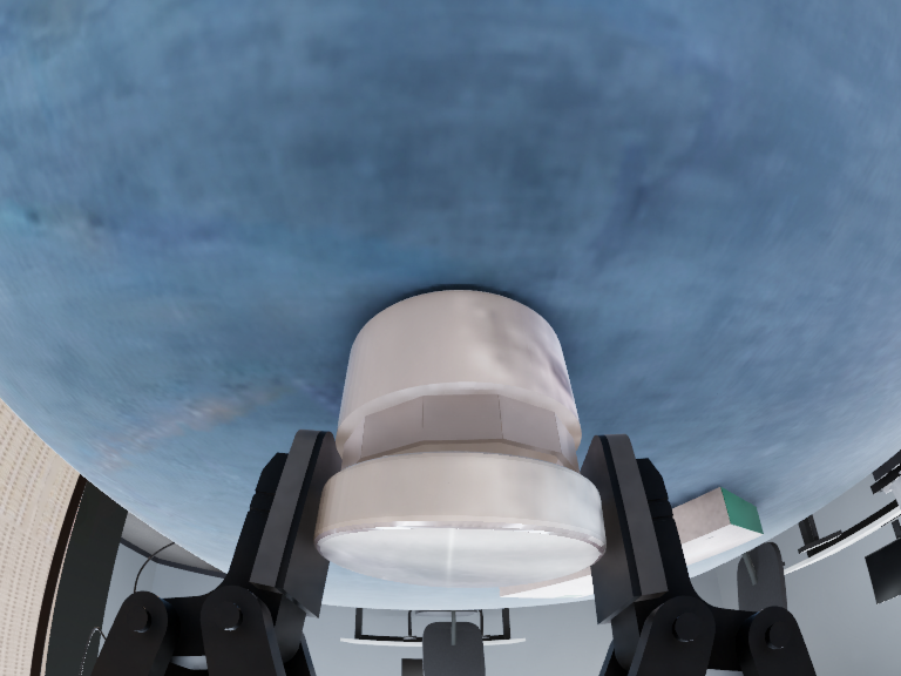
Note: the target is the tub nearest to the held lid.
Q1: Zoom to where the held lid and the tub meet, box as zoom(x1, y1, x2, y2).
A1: zoom(220, 196, 700, 676)
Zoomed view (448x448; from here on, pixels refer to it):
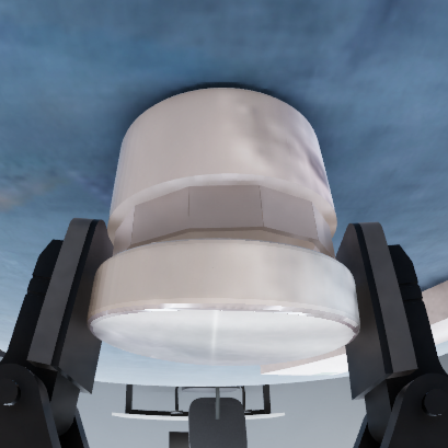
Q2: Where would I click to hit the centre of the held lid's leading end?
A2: (224, 293)
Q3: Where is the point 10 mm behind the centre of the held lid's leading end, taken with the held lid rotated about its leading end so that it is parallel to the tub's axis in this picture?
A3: (225, 335)
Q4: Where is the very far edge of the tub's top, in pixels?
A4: (225, 310)
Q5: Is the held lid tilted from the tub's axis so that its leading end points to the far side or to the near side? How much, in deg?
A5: 0 degrees
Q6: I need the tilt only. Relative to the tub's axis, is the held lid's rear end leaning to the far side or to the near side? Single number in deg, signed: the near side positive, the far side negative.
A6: 0
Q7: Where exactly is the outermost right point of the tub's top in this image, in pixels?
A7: (333, 271)
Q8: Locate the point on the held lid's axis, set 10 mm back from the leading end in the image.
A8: (223, 335)
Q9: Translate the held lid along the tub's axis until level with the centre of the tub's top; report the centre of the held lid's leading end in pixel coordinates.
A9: (223, 277)
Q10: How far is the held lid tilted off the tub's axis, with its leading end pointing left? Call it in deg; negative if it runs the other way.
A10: -3
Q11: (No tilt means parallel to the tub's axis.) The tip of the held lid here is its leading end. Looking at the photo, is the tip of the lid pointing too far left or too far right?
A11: It's pointing too far right.
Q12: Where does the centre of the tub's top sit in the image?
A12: (224, 278)
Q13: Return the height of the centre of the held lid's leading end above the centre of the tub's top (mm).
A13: 4.1 mm
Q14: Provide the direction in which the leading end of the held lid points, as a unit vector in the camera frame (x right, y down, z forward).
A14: [0.03, -0.74, 0.68]
